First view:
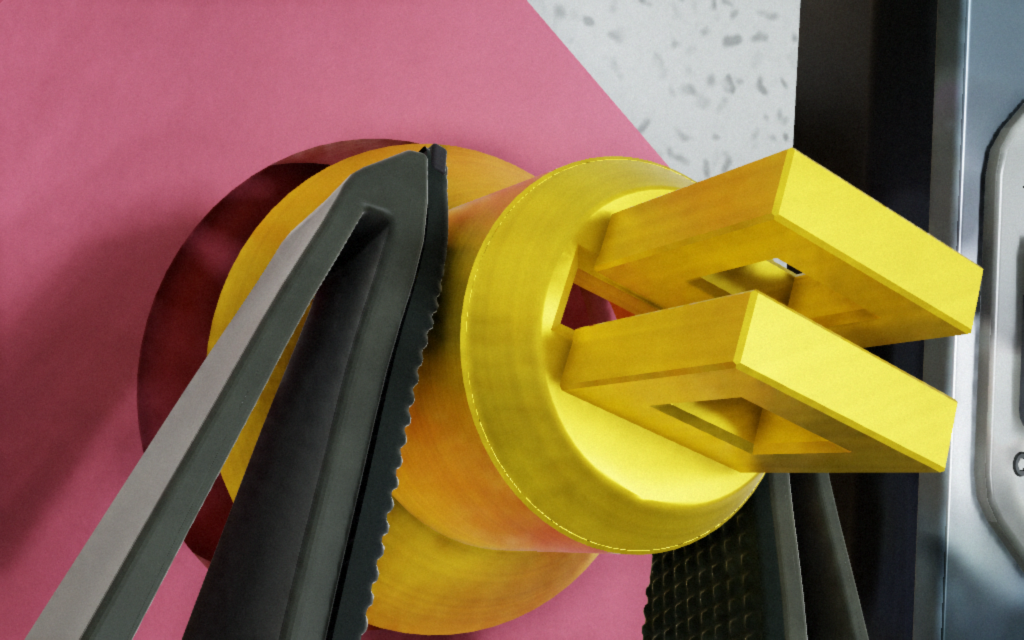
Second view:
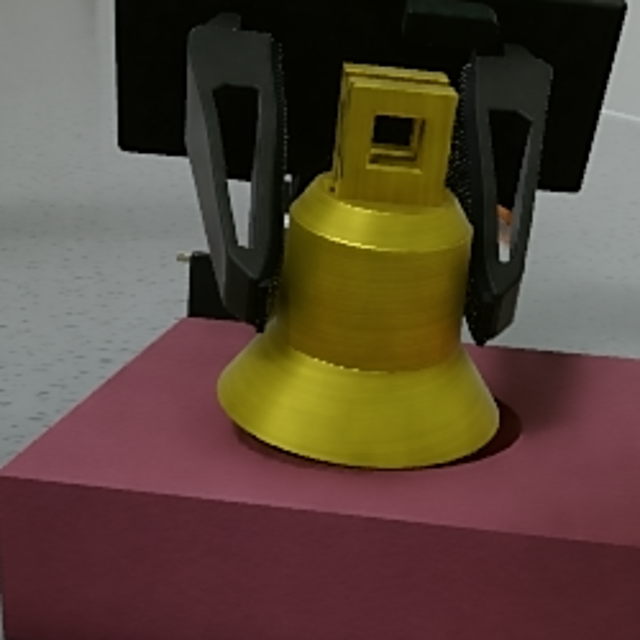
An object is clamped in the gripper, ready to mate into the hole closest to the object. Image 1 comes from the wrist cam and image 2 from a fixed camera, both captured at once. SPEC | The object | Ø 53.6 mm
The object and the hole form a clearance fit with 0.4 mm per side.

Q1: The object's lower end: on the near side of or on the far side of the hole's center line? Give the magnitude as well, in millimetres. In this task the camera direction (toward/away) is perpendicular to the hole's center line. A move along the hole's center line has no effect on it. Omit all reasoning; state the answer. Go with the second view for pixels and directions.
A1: near side, 3.0 mm
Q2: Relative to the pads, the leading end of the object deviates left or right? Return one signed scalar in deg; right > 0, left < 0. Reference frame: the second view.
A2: -1
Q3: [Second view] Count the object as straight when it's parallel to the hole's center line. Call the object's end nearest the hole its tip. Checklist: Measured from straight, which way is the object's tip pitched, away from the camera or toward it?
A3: The tip is pitched 7° away from the camera.
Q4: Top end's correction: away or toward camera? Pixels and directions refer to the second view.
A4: away
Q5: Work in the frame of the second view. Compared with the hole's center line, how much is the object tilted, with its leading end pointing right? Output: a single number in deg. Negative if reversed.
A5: -5
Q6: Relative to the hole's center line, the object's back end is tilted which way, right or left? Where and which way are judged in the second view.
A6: right
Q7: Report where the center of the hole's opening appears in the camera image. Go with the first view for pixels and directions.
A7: (391, 384)
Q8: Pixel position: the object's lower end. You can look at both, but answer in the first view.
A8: (451, 382)
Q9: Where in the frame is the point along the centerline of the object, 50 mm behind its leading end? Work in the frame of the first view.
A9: (757, 331)
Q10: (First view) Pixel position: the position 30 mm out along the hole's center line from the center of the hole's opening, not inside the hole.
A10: (526, 409)
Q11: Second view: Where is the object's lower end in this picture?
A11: (359, 399)
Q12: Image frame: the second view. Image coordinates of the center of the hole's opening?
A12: (381, 417)
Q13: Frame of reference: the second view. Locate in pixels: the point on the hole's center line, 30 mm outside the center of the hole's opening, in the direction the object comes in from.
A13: (387, 264)
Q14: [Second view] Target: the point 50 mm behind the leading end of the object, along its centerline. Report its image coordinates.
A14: (391, 139)
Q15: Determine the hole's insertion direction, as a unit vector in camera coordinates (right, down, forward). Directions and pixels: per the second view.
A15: [-0.04, 0.92, 0.38]
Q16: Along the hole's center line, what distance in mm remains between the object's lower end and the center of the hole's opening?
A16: 4.5 mm
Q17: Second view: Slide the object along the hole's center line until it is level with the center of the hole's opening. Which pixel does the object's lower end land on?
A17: (358, 421)
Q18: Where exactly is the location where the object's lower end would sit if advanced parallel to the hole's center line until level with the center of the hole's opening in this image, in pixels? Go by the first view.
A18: (433, 380)
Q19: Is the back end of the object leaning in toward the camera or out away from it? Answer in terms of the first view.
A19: toward
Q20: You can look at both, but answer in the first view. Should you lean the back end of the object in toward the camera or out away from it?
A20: away
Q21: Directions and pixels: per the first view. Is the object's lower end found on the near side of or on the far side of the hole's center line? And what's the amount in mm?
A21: far side, 5.1 mm
